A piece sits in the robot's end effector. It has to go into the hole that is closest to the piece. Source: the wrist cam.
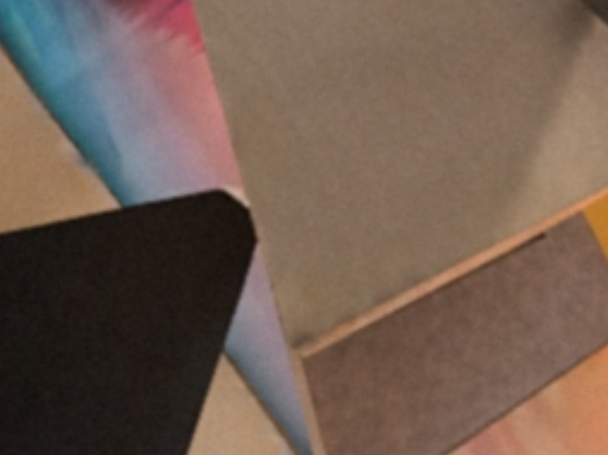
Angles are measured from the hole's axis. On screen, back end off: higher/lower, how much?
Higher, 4°
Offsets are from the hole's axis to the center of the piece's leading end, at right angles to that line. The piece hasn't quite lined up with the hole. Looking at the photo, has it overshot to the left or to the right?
It has overshot to the left.
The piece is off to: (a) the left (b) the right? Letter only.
a
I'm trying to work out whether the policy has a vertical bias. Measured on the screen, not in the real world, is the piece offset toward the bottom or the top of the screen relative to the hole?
Bottom
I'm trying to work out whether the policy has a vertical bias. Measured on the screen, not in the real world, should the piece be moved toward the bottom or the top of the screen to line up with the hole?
Top
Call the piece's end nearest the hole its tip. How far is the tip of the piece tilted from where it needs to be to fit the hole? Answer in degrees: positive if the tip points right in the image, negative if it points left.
+7°
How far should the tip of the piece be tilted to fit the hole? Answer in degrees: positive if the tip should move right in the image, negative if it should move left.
-7°
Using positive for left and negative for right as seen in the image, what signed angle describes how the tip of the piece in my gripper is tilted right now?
-7°
